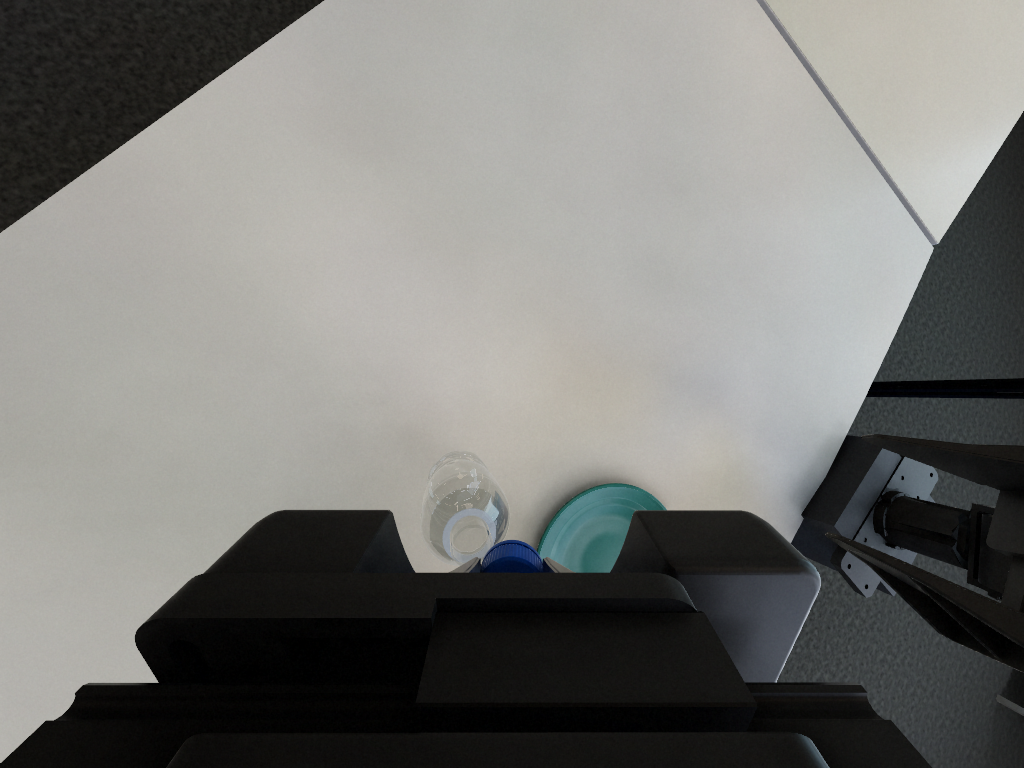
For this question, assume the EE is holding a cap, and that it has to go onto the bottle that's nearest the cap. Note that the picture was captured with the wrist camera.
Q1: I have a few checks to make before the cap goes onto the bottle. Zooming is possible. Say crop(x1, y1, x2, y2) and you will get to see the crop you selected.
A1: crop(410, 460, 580, 630)
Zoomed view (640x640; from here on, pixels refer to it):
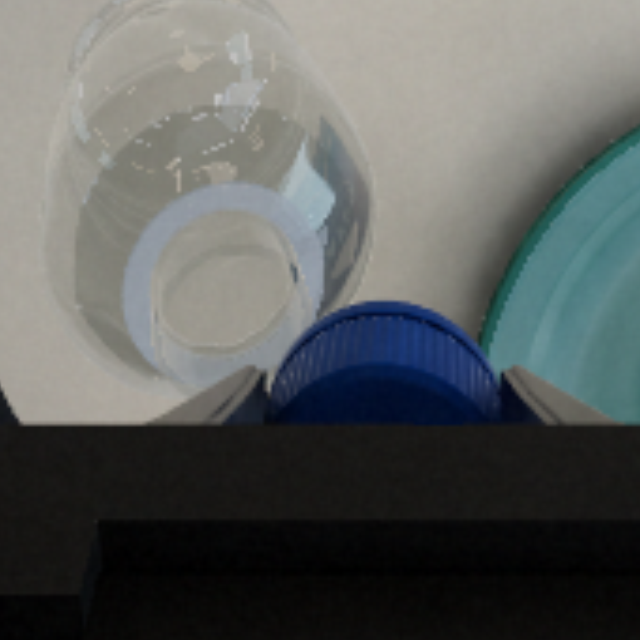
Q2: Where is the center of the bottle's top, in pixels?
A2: (233, 324)
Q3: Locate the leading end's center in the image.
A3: (385, 419)
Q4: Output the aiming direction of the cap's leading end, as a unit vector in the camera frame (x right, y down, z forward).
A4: [0.03, 0.01, 1.00]
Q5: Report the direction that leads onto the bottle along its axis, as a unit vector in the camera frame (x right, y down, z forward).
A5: [-0.23, 0.03, 0.97]
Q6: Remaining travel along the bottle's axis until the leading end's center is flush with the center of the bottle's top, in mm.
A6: 30 mm
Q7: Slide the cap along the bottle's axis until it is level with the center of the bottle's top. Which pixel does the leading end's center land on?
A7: (339, 304)
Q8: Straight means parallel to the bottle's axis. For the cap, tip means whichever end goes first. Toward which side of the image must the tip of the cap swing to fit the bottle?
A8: Left
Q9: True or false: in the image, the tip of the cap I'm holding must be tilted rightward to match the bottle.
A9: False
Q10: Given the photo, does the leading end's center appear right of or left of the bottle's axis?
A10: right
